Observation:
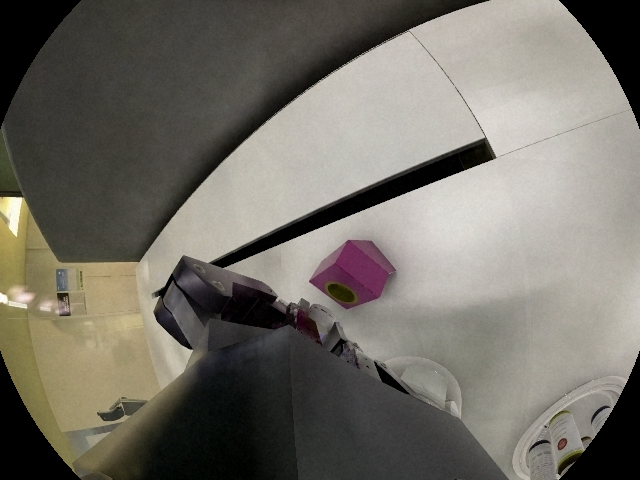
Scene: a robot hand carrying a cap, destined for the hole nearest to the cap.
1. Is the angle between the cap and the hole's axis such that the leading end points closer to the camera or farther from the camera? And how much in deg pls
1.4° farther

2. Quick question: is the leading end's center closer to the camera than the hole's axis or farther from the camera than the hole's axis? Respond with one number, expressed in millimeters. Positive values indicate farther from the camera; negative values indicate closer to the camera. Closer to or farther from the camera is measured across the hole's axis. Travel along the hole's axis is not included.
1

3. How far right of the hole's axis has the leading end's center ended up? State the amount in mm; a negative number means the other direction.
-5

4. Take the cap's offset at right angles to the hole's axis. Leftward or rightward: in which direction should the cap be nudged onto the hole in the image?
Rightward
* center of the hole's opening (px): [340, 293]
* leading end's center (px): [323, 312]
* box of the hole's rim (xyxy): [327, 284, 354, 302]
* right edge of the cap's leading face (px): [335, 318]
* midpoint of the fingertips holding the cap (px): [315, 324]
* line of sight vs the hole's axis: 62.2°
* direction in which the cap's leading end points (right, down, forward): [0.46, -0.64, 0.61]
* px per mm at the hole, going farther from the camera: 0.6

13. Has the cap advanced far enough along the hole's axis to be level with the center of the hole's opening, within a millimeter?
no
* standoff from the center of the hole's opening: 20 mm
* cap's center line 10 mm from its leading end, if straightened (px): [317, 323]
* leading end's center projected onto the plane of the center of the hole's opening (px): [334, 291]
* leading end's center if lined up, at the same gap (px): [329, 314]
